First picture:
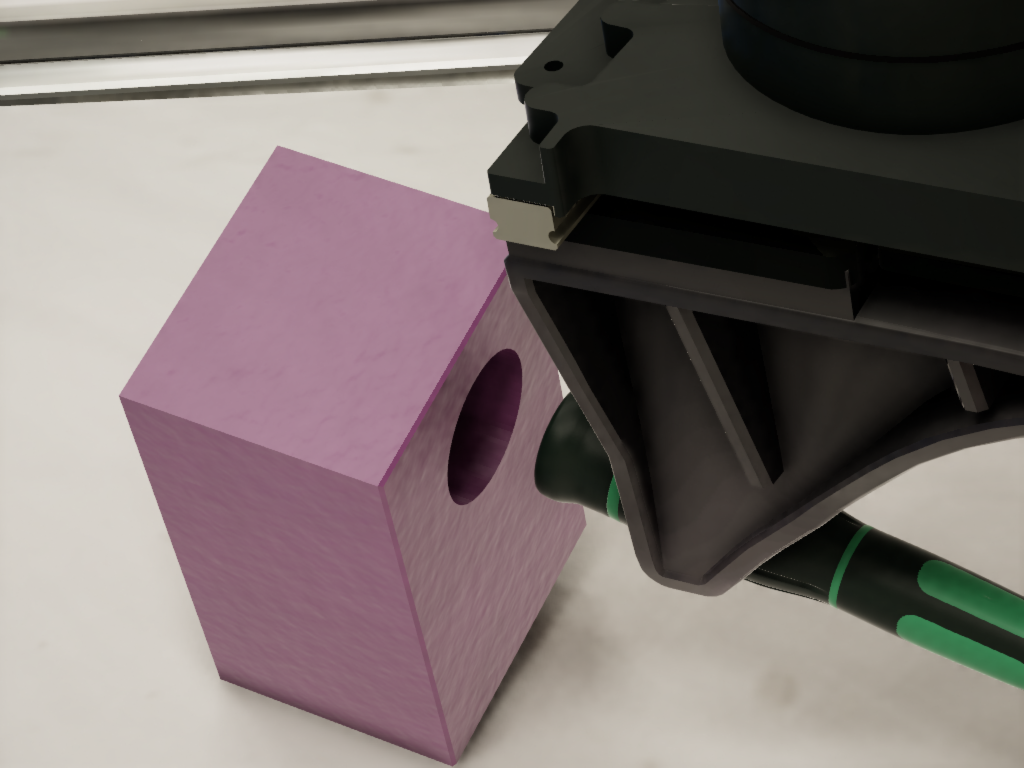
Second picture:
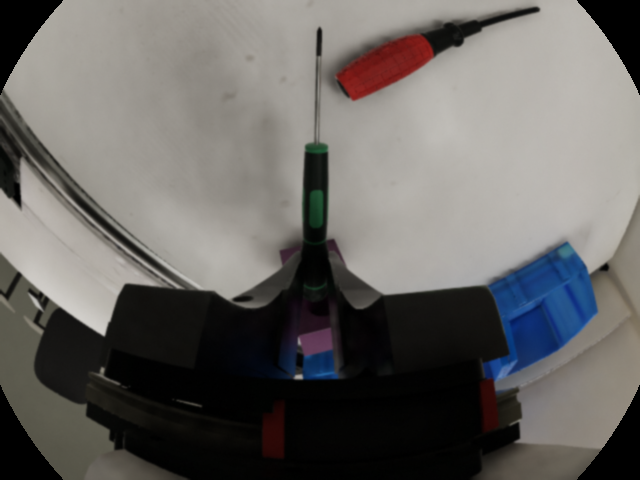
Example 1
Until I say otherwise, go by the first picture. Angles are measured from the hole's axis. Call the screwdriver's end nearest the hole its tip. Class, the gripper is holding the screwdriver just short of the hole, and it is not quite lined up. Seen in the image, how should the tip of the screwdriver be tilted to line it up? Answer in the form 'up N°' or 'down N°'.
down 5°
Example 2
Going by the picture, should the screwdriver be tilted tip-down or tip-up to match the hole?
tip-down
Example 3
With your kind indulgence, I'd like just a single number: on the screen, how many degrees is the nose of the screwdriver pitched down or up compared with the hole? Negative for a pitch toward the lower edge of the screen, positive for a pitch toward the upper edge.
+5°
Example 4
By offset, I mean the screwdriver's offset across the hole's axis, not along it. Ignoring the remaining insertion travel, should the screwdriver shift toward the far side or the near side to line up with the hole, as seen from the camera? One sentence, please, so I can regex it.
It should shift toward the near side.
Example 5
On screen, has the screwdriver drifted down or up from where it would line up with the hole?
Up
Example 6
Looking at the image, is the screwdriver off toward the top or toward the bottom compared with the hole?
It's off toward the top of the image.
